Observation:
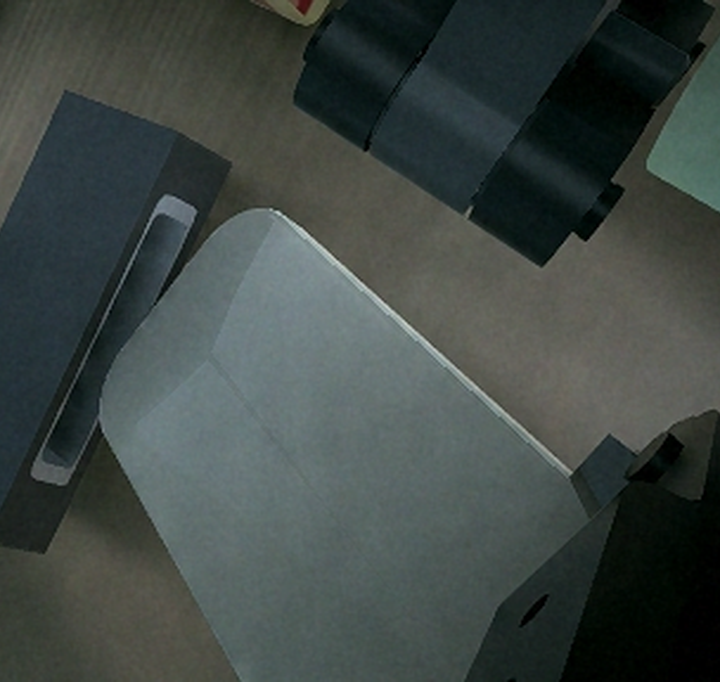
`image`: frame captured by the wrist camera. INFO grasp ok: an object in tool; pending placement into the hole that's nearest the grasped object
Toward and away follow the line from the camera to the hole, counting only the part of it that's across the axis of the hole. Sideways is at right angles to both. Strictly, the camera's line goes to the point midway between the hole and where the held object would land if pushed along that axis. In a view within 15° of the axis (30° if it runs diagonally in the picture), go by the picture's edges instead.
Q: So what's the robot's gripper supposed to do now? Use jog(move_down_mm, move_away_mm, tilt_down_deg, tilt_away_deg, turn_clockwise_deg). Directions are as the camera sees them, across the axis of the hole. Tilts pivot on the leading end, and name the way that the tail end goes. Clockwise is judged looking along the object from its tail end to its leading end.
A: jog(12.4, -0.9, -14, 10, -5)
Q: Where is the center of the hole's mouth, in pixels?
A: [113, 343]
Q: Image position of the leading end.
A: [174, 301]
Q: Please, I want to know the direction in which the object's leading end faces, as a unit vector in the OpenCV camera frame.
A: [-0.33, -0.48, 0.81]
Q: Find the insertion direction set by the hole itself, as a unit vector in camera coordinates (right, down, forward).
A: [-0.59, -0.36, 0.73]
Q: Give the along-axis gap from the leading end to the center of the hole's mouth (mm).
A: 7.6 mm
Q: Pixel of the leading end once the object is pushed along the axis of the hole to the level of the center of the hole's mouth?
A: [150, 287]
